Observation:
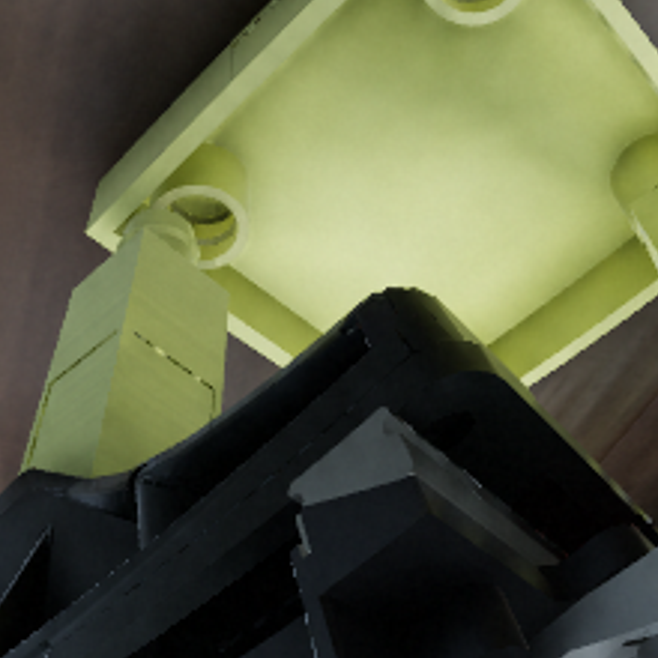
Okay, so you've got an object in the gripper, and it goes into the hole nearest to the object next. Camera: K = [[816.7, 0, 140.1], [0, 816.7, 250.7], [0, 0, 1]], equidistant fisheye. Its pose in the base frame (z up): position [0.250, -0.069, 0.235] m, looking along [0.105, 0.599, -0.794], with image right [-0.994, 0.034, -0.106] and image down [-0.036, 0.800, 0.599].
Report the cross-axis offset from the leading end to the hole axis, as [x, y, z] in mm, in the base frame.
[-10.4, 5.9, 0.0]

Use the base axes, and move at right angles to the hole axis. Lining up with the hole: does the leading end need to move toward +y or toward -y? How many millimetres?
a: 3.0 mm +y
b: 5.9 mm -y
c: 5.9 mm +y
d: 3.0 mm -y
c

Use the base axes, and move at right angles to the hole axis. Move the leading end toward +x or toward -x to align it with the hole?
-x

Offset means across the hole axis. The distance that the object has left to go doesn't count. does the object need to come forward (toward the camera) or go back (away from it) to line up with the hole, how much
back, 4.9 mm

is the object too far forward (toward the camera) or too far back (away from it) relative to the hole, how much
too far forward, 4.9 mm

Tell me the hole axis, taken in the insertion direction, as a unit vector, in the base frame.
[0.00, 0.00, -1.00]

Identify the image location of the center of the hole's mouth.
(197,229)

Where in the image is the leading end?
(159,236)

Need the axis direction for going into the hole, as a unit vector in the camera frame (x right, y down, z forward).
[0.11, -0.60, 0.79]

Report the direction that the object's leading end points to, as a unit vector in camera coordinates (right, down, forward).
[0.13, -0.59, 0.80]

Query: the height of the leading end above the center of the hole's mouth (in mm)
12.6

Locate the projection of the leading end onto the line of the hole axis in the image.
(195,253)

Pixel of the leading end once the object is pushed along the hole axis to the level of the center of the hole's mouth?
(163,211)
